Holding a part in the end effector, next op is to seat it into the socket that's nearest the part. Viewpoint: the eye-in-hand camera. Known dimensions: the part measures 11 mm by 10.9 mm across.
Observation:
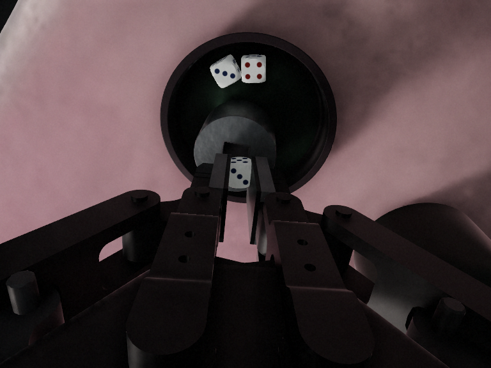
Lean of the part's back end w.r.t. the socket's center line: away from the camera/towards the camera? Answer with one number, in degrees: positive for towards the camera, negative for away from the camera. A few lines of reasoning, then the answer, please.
Leading end at [239, 168]
10 mm back along its center line: [239, 175]
If it were straight, that would be at [237, 178]
The difference has a component of 2.6 px towards the camera
At about 2.1 px/mm, that's 2.6 / 2.1 = 1.2 mm
Its back end leans asin(1.2 / 10) = 7° that way, so its leading end points away from the camera
=> +7
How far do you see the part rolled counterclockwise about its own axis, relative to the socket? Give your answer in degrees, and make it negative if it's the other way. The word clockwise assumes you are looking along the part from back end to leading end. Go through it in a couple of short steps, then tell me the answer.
Across its leading end, its midline runs from [227, 168] to [251, 168]
Matched to the socket, that would run from [227, 166] to [251, 170]
So it's rolled about 11° counterclockwise
=> +11
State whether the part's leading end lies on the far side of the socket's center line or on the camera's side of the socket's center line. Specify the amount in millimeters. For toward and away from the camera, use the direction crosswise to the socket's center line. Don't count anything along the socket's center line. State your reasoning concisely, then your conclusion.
Leading end at [239, 168], socket at [234, 155]
Gap along the axis ≈ 2.4 mm
Pushed straight in, it lands at [239, 165]
Its miss has a component of 9.1 px away from the camera
Scale that way ≈ 2.01 px/mm
Offset = 9.1 / 2.01 = 4.5 mm
=> Far side, 4.5 mm
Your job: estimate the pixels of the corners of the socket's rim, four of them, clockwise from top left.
[224, 141], [249, 146], [245, 169], [220, 164]
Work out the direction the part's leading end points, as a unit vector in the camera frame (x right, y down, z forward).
[-0.03, -0.37, 0.93]
